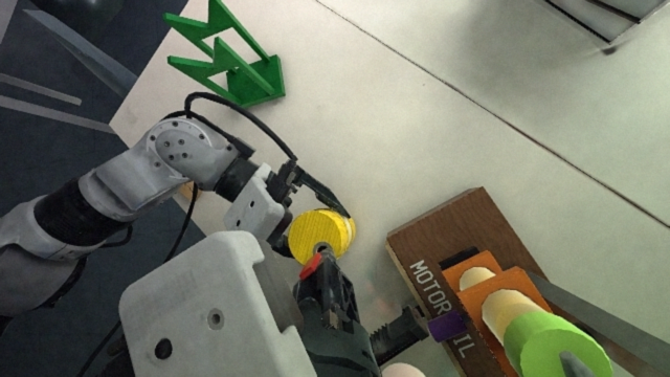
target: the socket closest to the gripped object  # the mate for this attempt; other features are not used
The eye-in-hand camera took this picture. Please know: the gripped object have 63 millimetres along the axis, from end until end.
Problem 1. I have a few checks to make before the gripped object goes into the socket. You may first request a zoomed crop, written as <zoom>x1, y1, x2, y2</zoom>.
<zoom>280, 190, 390, 300</zoom>
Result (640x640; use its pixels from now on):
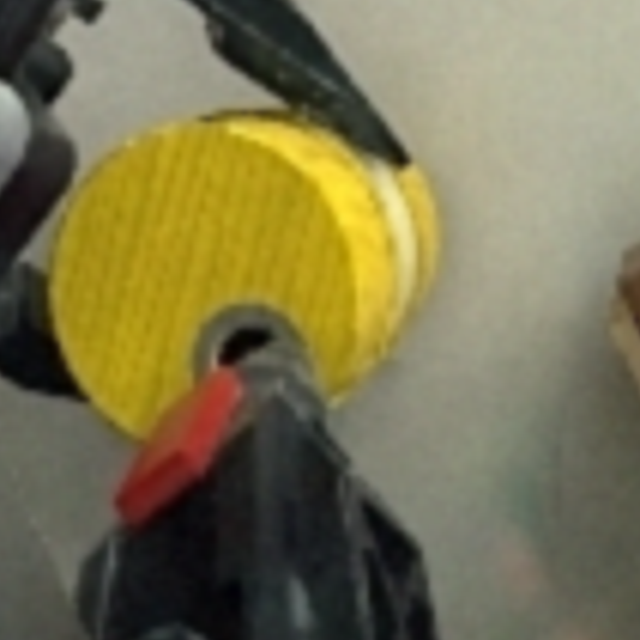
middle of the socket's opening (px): (250, 366)
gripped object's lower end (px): (287, 365)
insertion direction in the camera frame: [0.25, 0.06, 0.97]
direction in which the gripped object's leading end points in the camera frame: [0.12, -0.12, 0.99]

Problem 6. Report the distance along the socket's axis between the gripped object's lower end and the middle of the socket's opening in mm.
Unclear from this far: roughly 0 to 11 mm. A closer look would help.
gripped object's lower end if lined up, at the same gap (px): (245, 370)
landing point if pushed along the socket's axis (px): (292, 361)

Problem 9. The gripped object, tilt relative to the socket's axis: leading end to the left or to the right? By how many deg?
Hard to tell from this view: somewhere between 21 deg left and 29 deg right. A closer look or another angle would help.

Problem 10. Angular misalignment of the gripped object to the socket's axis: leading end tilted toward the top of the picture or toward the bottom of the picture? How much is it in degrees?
Unclear from this view: probably between 38 deg up and 9 deg down. A closer look or another angle would help.

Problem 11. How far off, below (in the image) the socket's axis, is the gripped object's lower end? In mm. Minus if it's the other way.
-1
